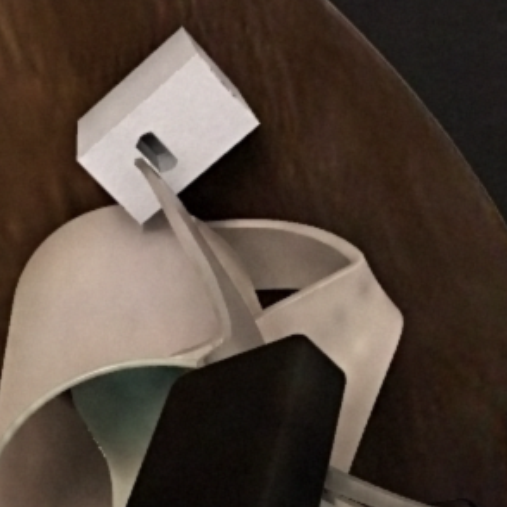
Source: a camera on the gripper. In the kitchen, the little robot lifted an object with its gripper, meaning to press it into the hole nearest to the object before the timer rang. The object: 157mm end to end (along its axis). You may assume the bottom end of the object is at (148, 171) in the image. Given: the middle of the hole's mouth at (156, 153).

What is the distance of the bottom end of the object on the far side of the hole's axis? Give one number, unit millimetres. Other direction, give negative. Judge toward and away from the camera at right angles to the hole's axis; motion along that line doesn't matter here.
-1.3
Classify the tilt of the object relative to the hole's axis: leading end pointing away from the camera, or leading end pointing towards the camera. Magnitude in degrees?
2° away
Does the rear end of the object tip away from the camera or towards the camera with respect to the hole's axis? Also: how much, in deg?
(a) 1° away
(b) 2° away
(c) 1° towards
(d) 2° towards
d
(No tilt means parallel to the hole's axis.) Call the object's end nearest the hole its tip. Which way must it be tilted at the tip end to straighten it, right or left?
right
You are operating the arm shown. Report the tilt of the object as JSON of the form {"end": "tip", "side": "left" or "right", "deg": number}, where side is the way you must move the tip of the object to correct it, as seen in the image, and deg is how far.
{"end": "tip", "side": "right", "deg": 6}
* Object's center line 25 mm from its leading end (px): (166, 201)
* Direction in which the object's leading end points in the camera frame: [-0.13, -0.33, 0.93]
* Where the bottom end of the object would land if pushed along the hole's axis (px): (144, 151)
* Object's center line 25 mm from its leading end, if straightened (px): (155, 207)
